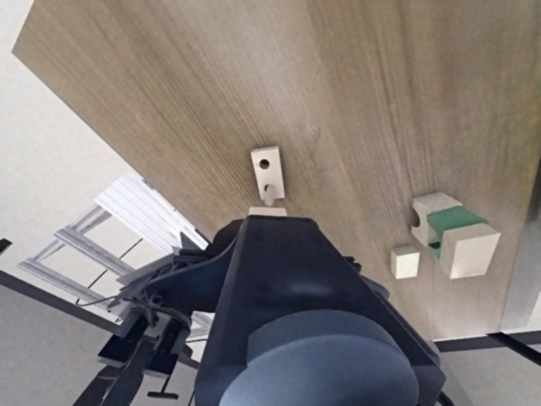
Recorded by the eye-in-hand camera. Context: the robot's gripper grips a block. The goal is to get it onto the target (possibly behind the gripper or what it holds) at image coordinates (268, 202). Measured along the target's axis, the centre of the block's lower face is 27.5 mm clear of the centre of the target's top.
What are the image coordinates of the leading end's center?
[266, 221]

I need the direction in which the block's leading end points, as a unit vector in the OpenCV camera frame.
[-0.04, -0.47, 0.88]

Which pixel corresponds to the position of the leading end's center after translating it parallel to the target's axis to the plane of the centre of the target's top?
[269, 204]

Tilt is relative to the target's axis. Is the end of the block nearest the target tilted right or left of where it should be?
left

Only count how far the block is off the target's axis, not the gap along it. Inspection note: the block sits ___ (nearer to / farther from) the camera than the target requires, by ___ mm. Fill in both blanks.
Farther from, 2.5 mm

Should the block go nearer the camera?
Yes
